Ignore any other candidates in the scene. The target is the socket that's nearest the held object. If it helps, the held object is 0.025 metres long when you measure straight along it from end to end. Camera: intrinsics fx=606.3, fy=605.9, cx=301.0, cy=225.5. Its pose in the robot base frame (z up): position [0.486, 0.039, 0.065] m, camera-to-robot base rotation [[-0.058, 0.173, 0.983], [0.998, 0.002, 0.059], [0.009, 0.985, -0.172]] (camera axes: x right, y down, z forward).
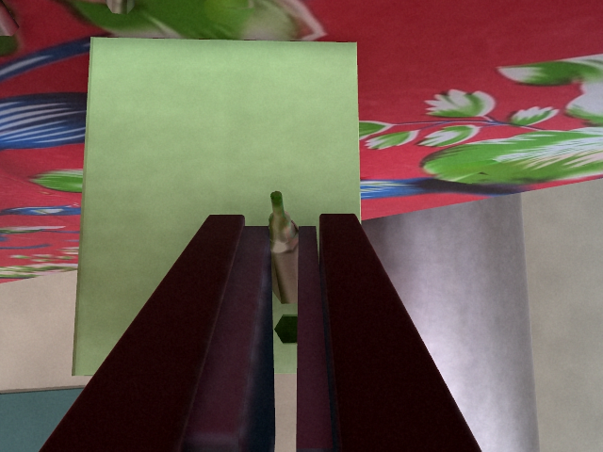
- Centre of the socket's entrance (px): (292,329)
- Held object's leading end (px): (290,292)
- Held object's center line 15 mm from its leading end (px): (282,240)
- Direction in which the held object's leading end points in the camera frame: [0.04, 0.49, 0.87]
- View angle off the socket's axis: 2°
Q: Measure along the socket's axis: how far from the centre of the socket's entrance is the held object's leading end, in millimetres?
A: Hard to tell from nearly end-on: about 24 to 36 mm. A look from the side would help.
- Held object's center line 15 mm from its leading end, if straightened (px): (295,283)
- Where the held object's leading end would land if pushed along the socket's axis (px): (284,302)
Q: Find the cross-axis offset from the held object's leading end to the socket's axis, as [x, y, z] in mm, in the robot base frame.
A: [0.0, 1.4, 4.8]
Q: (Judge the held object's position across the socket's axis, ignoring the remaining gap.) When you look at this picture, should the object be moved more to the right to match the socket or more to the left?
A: right
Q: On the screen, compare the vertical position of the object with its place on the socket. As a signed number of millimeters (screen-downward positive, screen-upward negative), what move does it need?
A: +4.8 mm
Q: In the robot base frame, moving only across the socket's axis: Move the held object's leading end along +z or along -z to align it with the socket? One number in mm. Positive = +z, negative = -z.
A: 4.8
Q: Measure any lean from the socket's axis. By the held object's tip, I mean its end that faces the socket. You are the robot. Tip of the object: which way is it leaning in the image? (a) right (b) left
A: a
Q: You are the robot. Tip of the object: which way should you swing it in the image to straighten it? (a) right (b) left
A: b
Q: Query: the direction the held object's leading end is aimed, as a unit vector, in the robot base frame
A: [0.94, 0.09, 0.34]
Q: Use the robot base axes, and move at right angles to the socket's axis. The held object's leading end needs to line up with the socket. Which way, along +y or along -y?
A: +y
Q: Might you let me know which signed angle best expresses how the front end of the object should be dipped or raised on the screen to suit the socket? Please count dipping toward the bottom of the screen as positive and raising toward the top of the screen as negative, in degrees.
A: -20°
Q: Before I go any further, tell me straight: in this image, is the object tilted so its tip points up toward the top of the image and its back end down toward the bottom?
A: No
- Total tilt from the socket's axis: 20°
